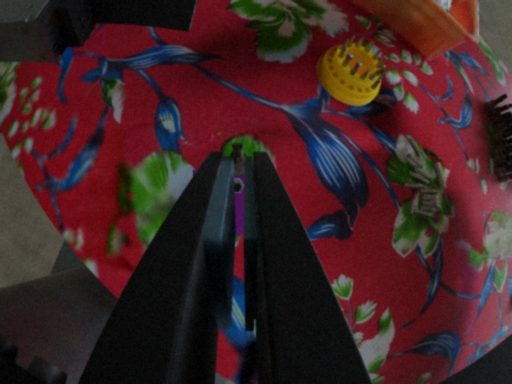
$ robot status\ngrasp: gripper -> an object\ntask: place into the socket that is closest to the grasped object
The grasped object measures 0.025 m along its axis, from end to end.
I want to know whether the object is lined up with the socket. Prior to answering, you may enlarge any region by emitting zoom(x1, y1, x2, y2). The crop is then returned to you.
zoom(180, 110, 280, 210)
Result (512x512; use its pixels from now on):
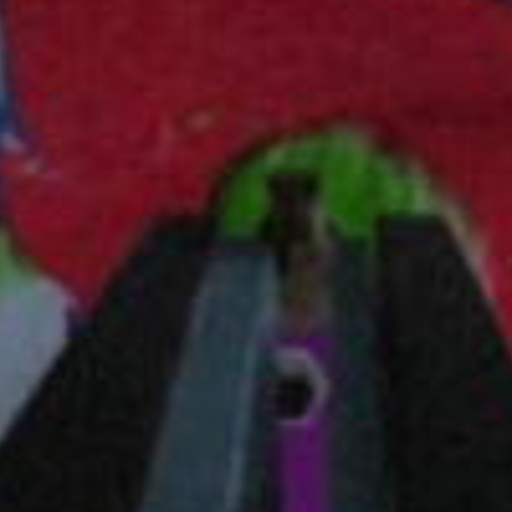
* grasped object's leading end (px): (305, 308)
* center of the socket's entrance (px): (283, 387)
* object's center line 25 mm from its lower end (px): (292, 173)
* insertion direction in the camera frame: [-0.05, 0.10, 0.99]
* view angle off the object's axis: 15°
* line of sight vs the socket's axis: 8°
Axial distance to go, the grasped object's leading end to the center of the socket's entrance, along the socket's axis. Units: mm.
Hard to tell when looking along the axis: roughly 25 to 37 mm. A side view would help.
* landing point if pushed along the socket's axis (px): (311, 377)
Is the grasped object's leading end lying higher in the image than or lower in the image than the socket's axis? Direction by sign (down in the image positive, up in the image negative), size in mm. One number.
-1
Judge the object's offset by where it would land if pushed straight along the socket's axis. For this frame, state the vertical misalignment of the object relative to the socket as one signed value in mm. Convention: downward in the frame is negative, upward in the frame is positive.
+1 mm
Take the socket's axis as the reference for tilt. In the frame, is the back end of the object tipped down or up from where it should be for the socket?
up
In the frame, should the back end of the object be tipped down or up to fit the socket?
down
